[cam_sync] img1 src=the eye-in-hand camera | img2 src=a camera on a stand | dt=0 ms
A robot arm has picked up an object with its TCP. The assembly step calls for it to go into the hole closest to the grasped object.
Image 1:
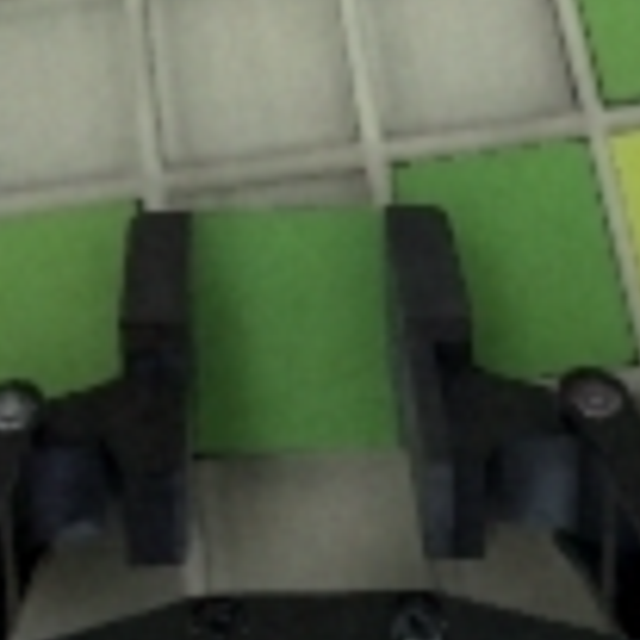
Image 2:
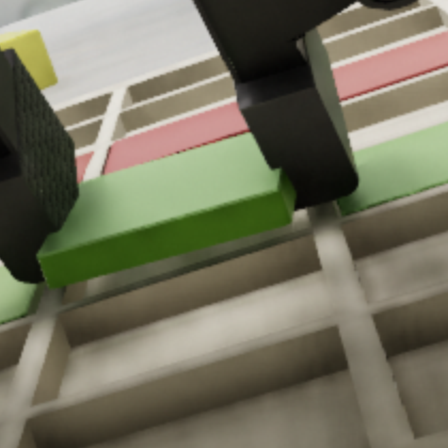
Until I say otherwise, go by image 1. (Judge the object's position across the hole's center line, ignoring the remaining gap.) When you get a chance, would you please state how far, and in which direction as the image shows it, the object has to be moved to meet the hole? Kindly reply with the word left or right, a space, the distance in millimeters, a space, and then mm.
left 0.8 mm

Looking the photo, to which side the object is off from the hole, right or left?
Right

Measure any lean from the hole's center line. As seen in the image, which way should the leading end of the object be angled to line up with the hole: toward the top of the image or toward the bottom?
bottom

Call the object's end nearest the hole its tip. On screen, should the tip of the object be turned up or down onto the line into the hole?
down

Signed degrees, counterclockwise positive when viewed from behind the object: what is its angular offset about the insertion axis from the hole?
-7

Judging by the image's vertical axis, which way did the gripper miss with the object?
Down

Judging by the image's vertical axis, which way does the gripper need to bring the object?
Up
